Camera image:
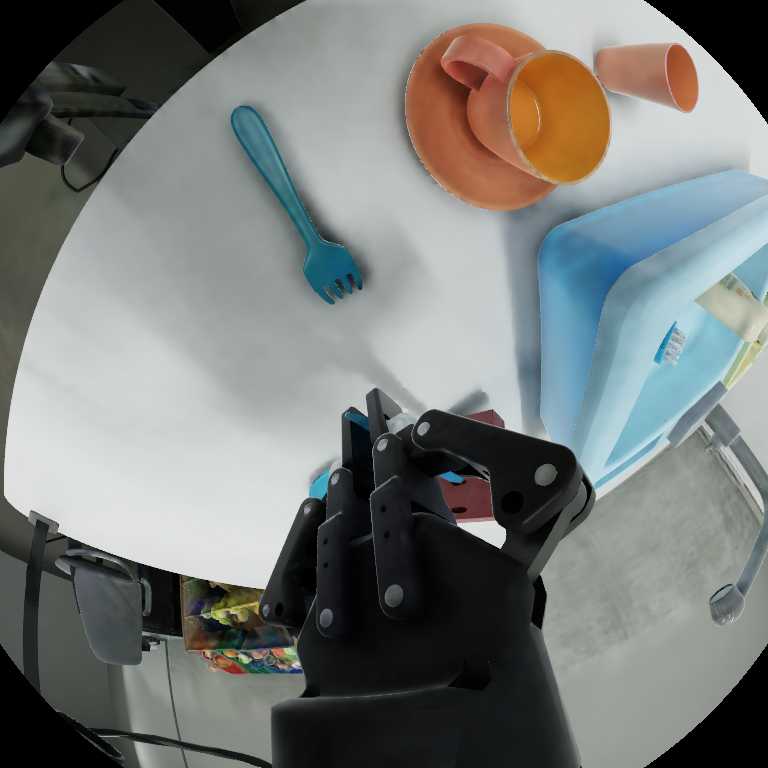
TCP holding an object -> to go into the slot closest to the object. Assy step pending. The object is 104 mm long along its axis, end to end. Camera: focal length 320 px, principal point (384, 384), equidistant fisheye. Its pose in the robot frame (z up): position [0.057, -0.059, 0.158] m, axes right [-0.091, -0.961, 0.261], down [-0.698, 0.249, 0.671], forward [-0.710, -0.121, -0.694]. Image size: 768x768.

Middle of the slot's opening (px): (458, 482)
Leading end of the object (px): (459, 481)
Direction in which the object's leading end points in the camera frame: [0.63, 0.51, 0.59]
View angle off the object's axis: 33°
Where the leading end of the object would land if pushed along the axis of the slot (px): (465, 483)

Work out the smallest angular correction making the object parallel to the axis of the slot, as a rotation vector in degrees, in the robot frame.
[3, -4, 2]

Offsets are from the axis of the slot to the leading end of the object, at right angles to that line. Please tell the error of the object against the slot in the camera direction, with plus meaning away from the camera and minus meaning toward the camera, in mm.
-5.8 mm

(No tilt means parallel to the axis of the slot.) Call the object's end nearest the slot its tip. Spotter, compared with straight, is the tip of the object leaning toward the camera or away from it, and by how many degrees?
Toward the camera, 3°

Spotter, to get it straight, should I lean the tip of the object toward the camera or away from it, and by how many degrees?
Away from the camera, 3°

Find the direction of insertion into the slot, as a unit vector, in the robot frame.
[-0.82, -0.58, 0.00]

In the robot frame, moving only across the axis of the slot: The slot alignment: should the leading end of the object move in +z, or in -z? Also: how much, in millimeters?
-z, 3.9 mm

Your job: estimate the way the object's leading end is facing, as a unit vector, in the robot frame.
[-0.83, -0.55, 0.10]

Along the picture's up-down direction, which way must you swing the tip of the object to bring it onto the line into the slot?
Upward
